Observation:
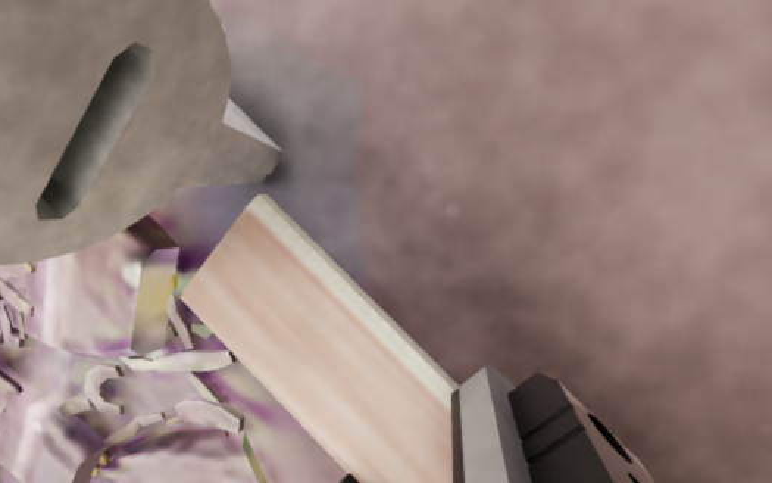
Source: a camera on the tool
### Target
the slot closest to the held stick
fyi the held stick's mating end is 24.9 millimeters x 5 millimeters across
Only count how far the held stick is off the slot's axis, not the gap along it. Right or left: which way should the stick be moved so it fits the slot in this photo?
left
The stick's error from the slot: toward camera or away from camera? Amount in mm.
Away from camera, 23.2 mm.
